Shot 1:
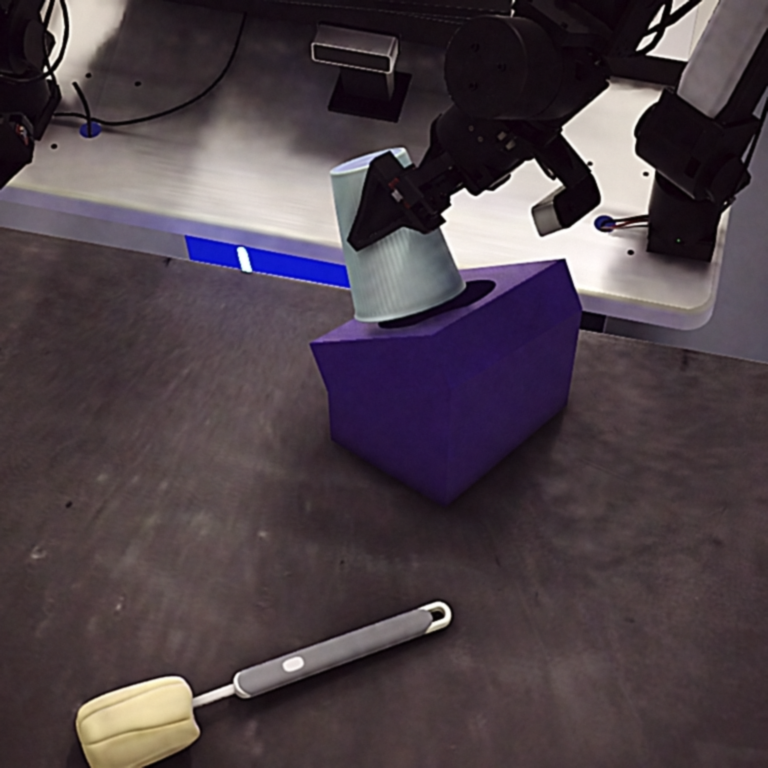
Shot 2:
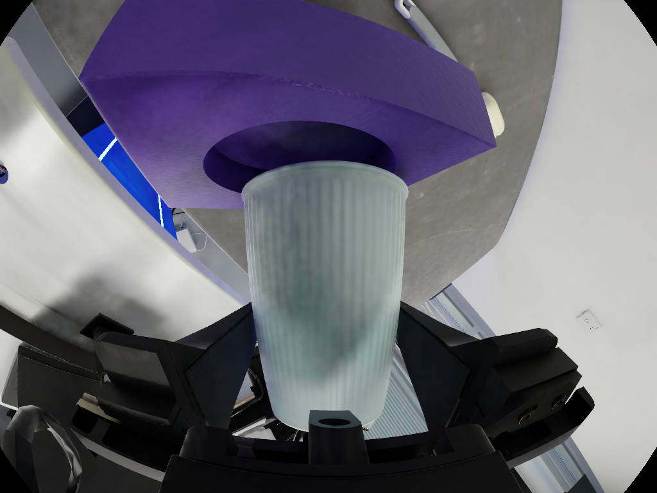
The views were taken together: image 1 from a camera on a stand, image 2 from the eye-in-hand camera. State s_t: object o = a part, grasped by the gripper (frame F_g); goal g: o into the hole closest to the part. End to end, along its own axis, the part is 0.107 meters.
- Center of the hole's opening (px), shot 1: (437, 303)
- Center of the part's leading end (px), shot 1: (411, 301)
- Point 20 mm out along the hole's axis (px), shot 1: (427, 277)
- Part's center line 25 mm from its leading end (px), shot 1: (401, 269)
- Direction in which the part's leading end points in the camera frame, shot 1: [0.29, 0.92, 0.27]
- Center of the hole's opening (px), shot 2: (298, 172)
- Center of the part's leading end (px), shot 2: (324, 196)
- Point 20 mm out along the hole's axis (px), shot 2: (298, 214)
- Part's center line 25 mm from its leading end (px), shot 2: (324, 246)
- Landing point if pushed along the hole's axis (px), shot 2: (323, 181)
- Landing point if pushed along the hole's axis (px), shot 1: (415, 312)
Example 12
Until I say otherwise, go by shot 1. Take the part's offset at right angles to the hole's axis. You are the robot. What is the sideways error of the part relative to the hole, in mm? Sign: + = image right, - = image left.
-17.2 mm
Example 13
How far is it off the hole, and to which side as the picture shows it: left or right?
17.2 mm to the left
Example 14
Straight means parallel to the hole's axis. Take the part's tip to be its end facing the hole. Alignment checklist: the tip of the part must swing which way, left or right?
right
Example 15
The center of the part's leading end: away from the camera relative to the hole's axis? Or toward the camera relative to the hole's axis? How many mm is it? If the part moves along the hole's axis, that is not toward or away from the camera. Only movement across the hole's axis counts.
3.2 mm toward
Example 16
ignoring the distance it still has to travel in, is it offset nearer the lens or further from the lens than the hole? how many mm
nearer the lens, 3.2 mm
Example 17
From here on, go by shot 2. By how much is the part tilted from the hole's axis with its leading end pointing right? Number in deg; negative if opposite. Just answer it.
+1
